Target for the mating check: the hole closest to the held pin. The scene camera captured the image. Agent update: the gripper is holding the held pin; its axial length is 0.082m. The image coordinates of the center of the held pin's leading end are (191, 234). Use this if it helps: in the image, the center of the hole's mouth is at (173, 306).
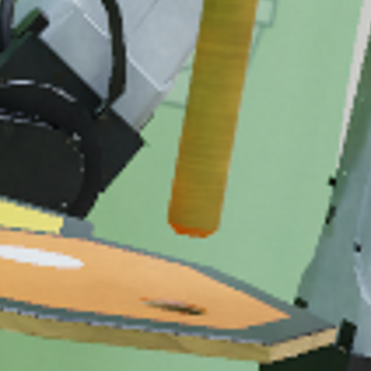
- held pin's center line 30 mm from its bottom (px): (225, 33)

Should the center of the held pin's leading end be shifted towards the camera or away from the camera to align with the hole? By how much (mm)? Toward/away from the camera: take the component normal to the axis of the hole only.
Hard to tell from this view: probably between 8 mm towards and 6 mm away. A closer look or another angle would help.

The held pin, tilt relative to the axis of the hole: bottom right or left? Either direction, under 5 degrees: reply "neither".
neither
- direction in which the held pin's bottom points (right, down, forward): [-0.17, 0.98, 0.12]
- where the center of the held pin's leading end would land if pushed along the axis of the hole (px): (177, 309)
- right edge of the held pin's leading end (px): (217, 239)
